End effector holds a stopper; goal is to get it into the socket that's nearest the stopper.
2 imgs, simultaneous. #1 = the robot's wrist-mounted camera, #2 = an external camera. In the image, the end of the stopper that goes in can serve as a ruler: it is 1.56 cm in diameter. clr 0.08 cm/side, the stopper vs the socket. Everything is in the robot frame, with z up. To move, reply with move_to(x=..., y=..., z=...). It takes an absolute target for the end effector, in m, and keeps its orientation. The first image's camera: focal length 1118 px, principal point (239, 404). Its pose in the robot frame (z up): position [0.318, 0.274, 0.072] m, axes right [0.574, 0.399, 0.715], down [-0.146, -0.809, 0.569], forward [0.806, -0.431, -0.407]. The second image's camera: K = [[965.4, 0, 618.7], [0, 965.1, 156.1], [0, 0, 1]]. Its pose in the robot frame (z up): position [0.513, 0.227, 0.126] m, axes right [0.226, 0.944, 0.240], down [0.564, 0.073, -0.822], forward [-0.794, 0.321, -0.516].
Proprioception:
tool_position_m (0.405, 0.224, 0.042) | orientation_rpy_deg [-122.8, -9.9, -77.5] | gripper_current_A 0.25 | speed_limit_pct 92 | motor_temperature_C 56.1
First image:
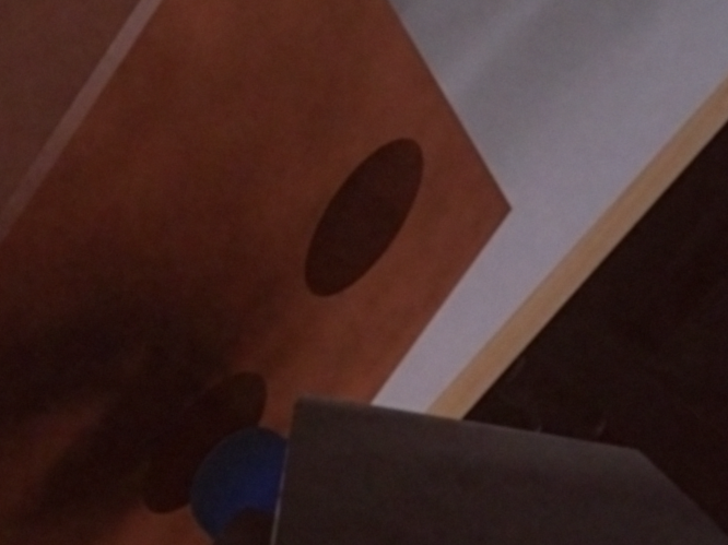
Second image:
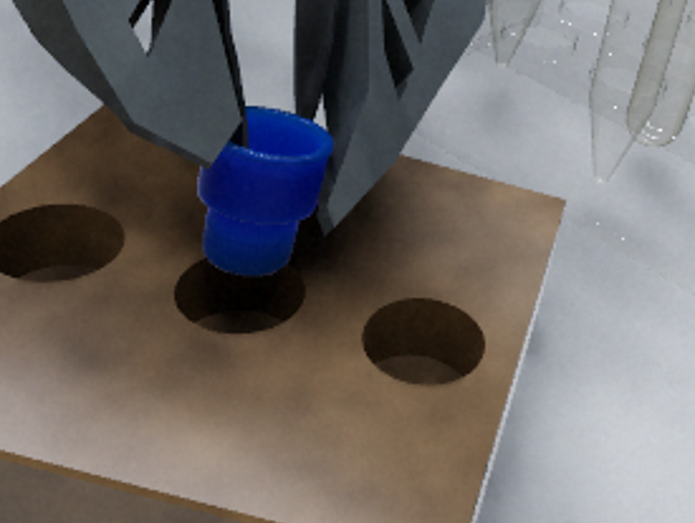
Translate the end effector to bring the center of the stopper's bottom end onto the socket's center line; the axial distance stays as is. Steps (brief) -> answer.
Now at (0.405, 0.224, 0.042)
Move by (0.002, 0.000, 0.000)
x: 0.405 + 0.002 = 0.407
y: 0.224 + 0.000 = 0.224
z: 0.042 + 0.000 = 0.042
=> move_to(x=0.407, y=0.224, z=0.042)
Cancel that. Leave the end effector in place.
move_to(x=0.405, y=0.224, z=0.042)
